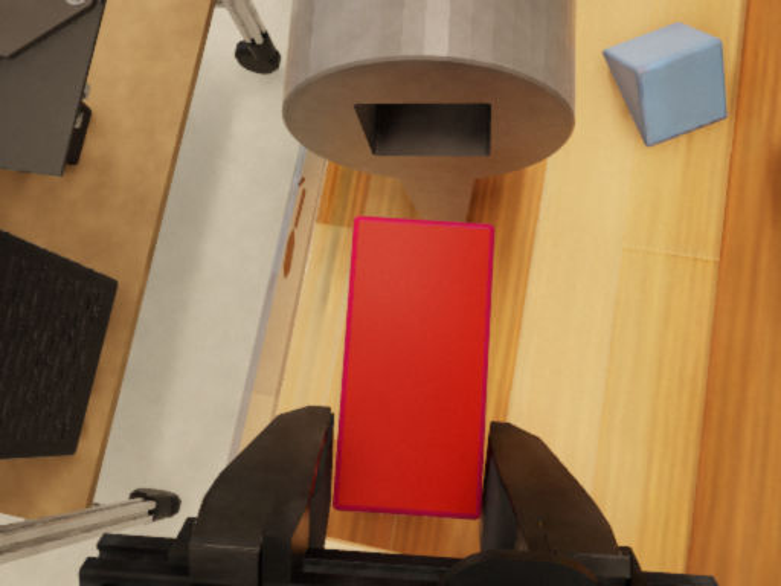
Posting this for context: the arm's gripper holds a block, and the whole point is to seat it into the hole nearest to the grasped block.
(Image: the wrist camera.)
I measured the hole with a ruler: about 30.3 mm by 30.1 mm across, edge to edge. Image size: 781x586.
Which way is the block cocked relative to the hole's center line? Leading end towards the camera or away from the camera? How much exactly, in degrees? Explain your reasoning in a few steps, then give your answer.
If it were straight, the block would be seen about 74° from end-on
It's seen about 78° from end-on
Its back end leans 78 - 74 = 4° away from the camera, so its leading end points towards the camera
Answer: Towards, 4 deg
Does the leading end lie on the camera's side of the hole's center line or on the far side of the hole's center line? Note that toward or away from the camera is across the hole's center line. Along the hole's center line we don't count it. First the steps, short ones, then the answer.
Leading end at (421, 233), hole at (426, 132)
Gap along the axis ≈ 25.7 mm
Pushed straight in, it lands at (427, 127)
Its miss has a component of 4.7 px towards the camera
Scale that way ≈ 1.76 px/mm
Offset = 4.7 / 1.76 = 2.7 mm
Answer: Camera's side
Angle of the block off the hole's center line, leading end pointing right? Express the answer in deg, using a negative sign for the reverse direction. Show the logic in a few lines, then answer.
Leading end at (421, 233)
50 mm back along its center line: (407, 457)
If it were straight, that would be at (410, 458)
The difference has a component of 2.7 px left
At about 4.62 px/mm, that's 2.7 / 4.62 = 0.6 mm
Its back end leans asin(0.6 / 50) = 1° that way, so its leading end points right
Answer: 1
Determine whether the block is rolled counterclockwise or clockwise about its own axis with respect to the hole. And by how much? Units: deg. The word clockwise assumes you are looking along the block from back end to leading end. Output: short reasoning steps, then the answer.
Across its leading end, its midline runs from (357, 229) to (486, 237)
Matched to the hole, that would run from (358, 230) to (487, 235)
So it's rolled about 8° clockwise
Answer: Clockwise, 8 deg
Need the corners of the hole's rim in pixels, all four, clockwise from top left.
(352, 103), (491, 103), (490, 156), (373, 155)
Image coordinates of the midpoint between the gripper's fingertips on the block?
(408, 456)
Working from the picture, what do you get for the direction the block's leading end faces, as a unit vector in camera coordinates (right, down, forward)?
[0.07, -0.99, 0.12]
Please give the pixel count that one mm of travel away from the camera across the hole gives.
1.7
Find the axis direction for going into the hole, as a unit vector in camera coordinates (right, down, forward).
[0.06, -0.98, 0.19]
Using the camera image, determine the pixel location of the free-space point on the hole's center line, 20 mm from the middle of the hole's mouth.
(422, 212)
